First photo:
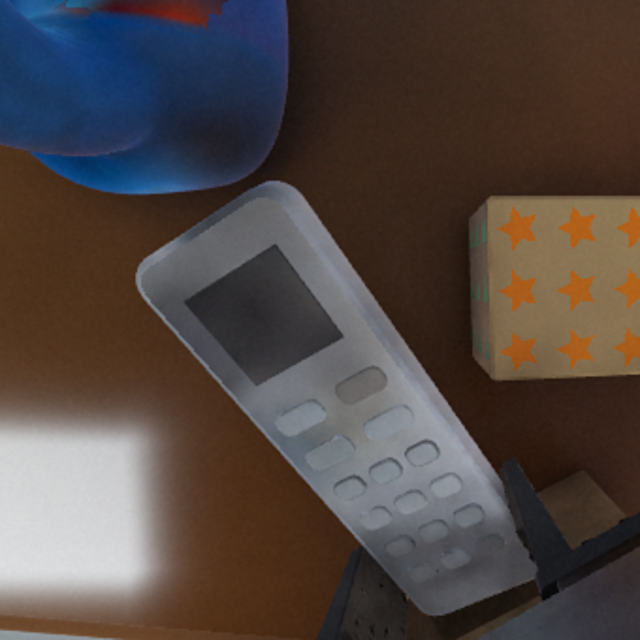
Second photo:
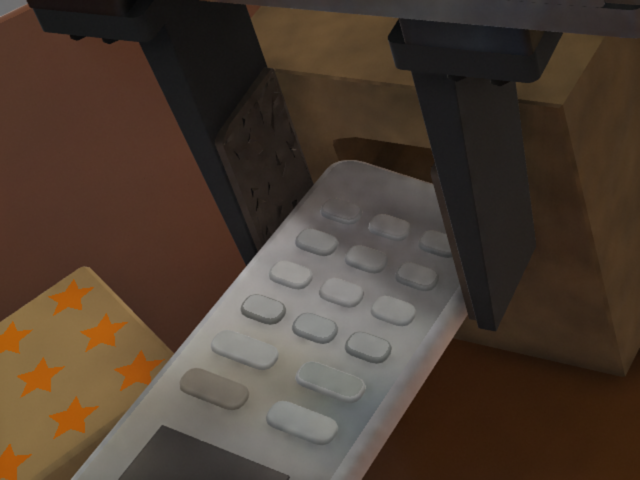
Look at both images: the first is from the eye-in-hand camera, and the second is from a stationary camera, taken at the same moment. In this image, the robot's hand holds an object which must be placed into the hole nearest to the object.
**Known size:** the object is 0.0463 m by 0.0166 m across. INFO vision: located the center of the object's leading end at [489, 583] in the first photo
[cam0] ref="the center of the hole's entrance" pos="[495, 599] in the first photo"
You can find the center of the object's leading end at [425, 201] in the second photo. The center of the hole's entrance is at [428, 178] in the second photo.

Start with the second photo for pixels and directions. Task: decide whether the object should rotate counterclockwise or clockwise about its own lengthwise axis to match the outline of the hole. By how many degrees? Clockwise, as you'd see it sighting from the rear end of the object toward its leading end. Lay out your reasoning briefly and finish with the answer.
Across its leading end, its midline runs from [347, 176] to [505, 227]
Matched to the hole, that would run from [348, 193] to [505, 209]
So it's rolled about 15° clockwise
=> 15° counterclockwise
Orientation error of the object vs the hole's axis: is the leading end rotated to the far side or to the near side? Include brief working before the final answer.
If it were straight, the object would be seen about 54° from end-on
It's seen about 42° from end-on
Its rear end leans 54 - 42 = 12° to the near side, so its leading end points to the far side
=> Far side
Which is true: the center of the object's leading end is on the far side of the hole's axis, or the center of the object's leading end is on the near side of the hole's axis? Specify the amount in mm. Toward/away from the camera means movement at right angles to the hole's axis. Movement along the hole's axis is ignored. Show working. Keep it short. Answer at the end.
The second photo: leading end at [425, 201], hole at [428, 178]
The first photo: leading end at [489, 583], hole at [495, 599]
Let g be the gap along the axis, d the offset away from the second photo's camera, and s the offset to the right in the second photo
s ≈ 2.2 mm
In the second photo it looks 4.9 mm out along the axis: 0.8 g + 0.6 d = 4.9
In the first photo it looks 0.9 mm across the axis (right is positive): 0.69 d - 0.72 s = 0.9
Solving: g = 3.4 mm, d = 3.6 mm
=> 3.6 mm to the far side
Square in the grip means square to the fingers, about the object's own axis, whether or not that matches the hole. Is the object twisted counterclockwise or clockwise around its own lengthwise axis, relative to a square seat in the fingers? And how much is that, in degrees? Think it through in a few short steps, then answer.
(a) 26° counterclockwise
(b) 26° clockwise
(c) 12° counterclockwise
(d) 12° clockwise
Across its leading end, its midline runs from [347, 176] to [505, 227]
Square in the fingers, that would run from [348, 190] to [506, 212]
So it's rolled about 12° clockwise
=> d
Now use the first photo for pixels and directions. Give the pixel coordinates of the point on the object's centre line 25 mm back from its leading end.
[450, 534]
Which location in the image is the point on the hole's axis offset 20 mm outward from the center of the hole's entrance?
[468, 550]
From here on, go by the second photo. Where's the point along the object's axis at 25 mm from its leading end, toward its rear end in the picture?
[381, 261]
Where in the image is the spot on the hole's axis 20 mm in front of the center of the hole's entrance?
[389, 237]
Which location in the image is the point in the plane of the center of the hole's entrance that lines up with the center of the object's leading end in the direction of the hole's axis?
[431, 191]
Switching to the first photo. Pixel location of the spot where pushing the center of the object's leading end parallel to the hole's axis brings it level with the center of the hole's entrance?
[494, 591]
